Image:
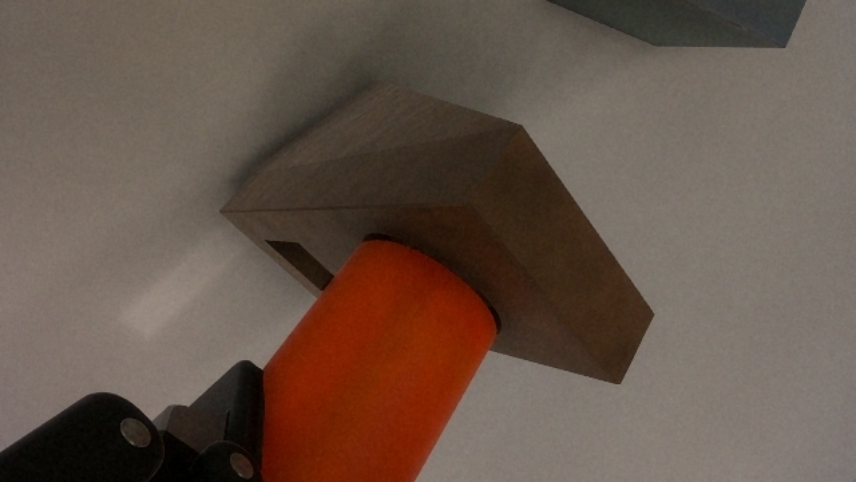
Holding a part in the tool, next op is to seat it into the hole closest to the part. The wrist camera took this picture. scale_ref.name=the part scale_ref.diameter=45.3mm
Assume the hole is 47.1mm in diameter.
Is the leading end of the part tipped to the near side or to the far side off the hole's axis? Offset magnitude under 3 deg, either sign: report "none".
far side
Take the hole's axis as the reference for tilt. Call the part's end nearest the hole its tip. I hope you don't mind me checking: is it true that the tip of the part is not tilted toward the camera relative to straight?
Yes
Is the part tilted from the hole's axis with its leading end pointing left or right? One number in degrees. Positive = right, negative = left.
-1
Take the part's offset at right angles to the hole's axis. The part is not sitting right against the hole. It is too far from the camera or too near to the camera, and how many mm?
Too near to the camera, by 4 mm.
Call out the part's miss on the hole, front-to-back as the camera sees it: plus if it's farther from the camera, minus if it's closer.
-4 mm
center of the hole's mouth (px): [429, 287]
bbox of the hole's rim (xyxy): [361, 233, 501, 336]
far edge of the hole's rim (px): [416, 306]
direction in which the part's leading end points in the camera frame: [0.51, -0.72, 0.47]
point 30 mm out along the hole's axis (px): [369, 375]
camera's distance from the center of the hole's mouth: 16.7 cm
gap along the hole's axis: 4 mm
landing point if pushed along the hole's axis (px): [432, 283]
